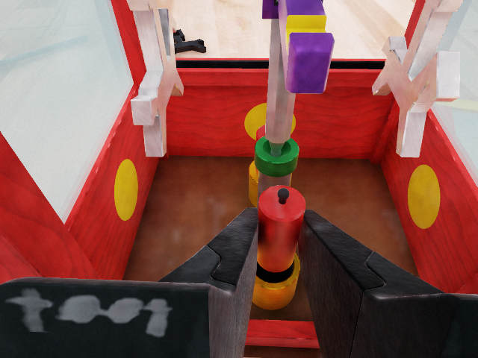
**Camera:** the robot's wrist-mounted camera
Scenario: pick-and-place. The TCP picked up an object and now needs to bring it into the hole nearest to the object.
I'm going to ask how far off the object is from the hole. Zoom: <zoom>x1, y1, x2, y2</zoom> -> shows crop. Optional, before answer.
<zoom>190, 170, 350, 330</zoom>
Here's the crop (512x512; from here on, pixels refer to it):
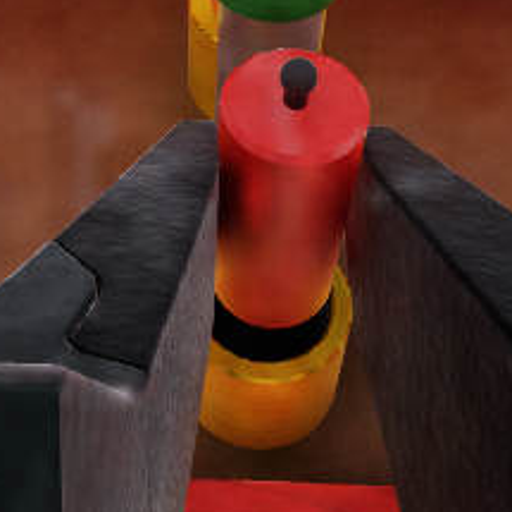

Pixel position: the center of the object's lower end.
(270, 275)

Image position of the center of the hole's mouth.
(264, 298)

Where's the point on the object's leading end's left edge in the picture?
(210, 266)

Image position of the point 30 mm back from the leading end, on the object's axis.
(293, 113)

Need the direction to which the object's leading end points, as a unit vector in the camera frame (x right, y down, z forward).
[0.01, 0.68, 0.74]

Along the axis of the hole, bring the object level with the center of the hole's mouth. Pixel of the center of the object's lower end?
(269, 279)

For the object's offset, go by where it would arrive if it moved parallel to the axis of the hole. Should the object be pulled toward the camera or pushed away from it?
pulled

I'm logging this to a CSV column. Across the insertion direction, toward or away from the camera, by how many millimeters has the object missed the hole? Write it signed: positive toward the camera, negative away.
-2.6

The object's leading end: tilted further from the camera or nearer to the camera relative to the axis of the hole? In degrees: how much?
0°
